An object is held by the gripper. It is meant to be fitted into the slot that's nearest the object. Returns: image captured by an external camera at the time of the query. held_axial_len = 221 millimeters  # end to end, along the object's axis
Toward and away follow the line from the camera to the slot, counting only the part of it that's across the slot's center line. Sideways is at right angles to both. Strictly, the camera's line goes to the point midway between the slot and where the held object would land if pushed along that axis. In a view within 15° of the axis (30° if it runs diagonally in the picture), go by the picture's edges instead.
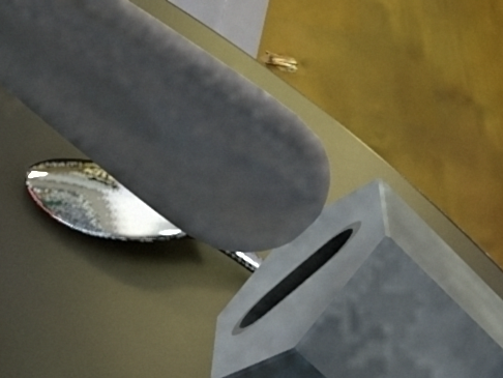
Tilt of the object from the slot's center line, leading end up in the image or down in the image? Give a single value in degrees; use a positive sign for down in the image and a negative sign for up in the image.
-7
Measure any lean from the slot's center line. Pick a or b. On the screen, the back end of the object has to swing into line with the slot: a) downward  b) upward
b
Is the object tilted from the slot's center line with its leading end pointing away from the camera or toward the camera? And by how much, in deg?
11° away
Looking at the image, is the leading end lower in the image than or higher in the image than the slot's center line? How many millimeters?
6 mm higher
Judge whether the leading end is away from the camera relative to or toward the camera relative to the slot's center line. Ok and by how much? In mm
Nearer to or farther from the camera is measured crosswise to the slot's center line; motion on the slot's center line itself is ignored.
11 mm toward
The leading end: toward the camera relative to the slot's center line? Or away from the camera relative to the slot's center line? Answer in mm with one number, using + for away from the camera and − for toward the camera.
-11
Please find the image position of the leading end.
[307, 225]
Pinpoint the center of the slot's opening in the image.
[294, 279]
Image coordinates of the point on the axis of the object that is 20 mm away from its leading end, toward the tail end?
[191, 140]
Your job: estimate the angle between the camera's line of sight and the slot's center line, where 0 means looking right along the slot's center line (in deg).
71
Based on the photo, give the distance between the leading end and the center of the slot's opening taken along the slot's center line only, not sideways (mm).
7
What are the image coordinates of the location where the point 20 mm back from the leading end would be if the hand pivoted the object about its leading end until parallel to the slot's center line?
[196, 119]
